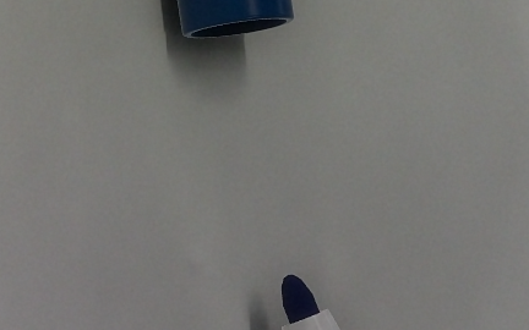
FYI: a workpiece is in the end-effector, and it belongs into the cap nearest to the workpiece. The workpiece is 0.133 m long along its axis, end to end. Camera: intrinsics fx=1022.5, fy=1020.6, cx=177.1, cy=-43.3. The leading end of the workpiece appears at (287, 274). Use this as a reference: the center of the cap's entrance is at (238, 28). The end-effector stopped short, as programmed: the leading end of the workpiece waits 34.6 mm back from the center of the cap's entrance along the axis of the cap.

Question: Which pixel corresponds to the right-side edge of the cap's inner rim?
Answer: (286, 21)
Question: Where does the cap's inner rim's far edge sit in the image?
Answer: (239, 33)
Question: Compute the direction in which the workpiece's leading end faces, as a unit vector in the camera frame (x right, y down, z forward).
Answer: [-0.35, -0.88, 0.32]
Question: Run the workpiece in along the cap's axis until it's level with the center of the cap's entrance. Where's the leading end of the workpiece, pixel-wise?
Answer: (249, 27)
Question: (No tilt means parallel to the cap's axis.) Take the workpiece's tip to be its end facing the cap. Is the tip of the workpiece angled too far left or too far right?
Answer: Too far left
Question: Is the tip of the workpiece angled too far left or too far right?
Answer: Too far left
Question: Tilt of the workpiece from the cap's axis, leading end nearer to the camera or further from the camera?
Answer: further
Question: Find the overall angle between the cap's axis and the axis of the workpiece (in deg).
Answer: 14.9 degrees
